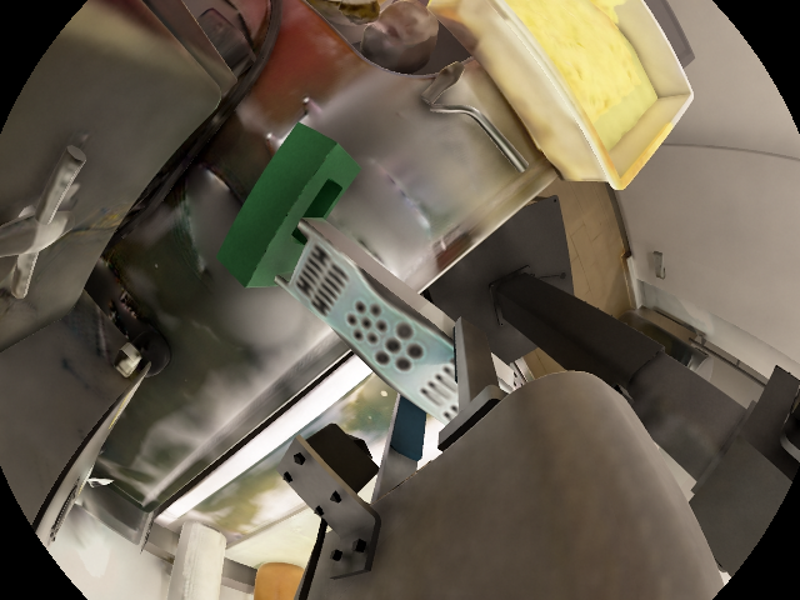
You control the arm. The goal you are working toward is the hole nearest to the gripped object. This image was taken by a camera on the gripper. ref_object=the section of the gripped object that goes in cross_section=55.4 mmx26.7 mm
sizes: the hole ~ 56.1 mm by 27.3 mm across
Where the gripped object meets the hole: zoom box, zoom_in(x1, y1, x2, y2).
zoom_in(140, 100, 460, 420)
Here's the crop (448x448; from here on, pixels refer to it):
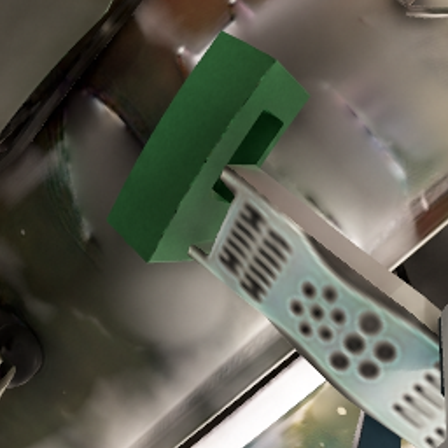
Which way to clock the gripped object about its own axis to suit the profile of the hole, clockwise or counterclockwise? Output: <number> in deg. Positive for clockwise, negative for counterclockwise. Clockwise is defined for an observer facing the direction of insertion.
15
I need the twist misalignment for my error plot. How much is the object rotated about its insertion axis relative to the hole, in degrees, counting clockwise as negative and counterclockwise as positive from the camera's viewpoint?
15°
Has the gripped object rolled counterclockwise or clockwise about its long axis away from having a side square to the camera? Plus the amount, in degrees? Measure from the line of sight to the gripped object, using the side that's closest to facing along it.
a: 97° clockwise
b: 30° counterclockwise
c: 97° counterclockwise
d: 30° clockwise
b
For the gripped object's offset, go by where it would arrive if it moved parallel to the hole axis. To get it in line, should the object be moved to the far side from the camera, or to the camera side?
To the far side from the camera, 6.5 mm.
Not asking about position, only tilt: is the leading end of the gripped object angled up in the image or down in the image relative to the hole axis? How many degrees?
up, 1°
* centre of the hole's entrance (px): (246, 158)
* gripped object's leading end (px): (218, 209)
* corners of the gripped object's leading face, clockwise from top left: (224, 164), (255, 163), (215, 246), (184, 255)
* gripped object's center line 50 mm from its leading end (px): (288, 269)
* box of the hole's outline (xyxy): [205, 107, 285, 203]
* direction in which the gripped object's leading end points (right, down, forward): [-0.77, -0.62, 0.13]
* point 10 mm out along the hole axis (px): (259, 167)
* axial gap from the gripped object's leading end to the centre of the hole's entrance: 9.8 mm
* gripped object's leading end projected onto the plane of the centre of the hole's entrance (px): (206, 199)
